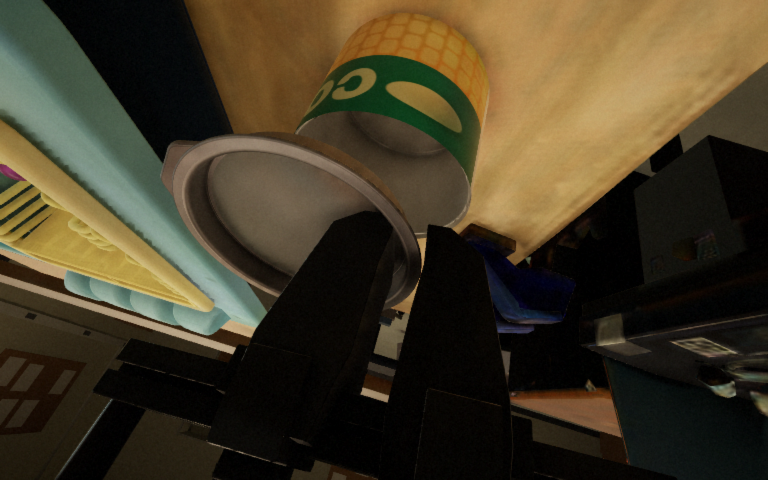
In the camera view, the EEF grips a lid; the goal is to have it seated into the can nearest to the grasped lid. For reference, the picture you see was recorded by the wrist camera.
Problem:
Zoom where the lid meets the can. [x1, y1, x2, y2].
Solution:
[40, 0, 490, 450]
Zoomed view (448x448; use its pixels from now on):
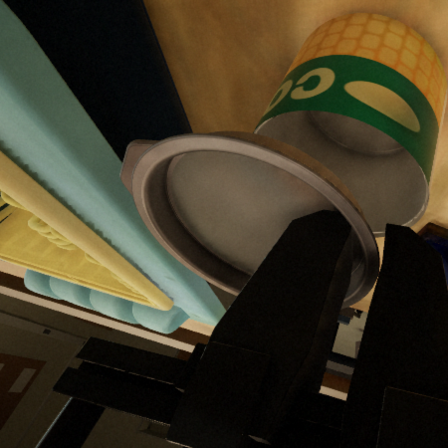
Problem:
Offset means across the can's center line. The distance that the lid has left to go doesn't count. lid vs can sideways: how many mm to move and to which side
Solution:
14.8 mm, right
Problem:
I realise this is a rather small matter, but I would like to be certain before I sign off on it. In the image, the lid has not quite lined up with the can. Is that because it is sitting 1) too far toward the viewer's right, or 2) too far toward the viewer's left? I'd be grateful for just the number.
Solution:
2
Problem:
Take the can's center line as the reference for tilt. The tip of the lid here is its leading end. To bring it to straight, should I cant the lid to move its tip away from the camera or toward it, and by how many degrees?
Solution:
Tip toward the camera, 10°
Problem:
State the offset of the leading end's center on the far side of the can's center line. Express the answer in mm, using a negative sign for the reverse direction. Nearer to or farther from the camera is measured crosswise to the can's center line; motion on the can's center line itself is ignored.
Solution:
-11.8
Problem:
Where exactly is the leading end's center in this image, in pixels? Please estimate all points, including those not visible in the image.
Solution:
[269, 224]
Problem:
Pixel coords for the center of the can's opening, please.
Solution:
[336, 184]
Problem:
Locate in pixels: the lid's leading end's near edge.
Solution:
[292, 144]
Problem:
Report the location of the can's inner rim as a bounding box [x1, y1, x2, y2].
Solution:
[252, 110, 425, 232]
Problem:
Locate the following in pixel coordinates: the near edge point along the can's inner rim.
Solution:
[368, 122]
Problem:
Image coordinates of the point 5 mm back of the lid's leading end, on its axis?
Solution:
[262, 237]
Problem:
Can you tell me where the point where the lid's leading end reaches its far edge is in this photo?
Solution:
[255, 272]
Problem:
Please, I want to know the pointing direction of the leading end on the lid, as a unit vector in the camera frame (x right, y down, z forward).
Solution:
[0.23, -0.75, 0.62]
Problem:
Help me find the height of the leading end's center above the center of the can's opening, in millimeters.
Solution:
30.2
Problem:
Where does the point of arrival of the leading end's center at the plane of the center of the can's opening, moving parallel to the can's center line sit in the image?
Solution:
[304, 146]
